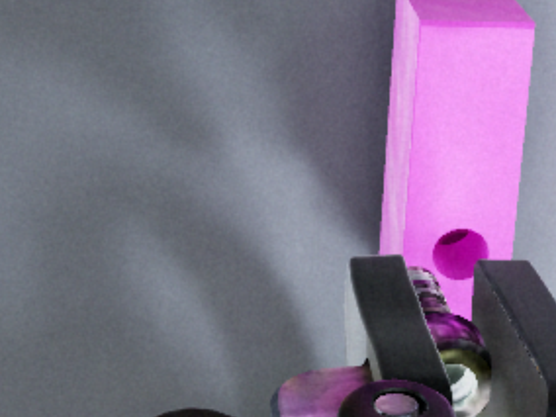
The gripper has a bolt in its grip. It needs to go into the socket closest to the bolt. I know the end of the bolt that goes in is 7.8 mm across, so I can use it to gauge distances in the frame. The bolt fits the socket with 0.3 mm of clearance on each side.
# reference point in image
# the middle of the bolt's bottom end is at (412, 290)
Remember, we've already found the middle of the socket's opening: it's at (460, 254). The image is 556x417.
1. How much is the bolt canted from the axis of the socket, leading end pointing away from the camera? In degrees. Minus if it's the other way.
-2
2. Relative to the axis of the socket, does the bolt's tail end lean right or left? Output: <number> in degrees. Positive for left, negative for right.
-2
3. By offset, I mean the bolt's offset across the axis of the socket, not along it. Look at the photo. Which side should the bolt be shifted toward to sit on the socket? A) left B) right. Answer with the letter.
B
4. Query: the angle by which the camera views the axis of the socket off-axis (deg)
29
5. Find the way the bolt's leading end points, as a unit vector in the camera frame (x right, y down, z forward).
[-0.09, -0.30, 0.95]
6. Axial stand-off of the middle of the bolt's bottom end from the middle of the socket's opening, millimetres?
5.1 mm
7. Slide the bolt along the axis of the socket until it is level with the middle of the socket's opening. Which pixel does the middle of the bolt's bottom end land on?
(407, 273)
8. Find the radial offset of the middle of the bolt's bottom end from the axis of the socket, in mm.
8.5
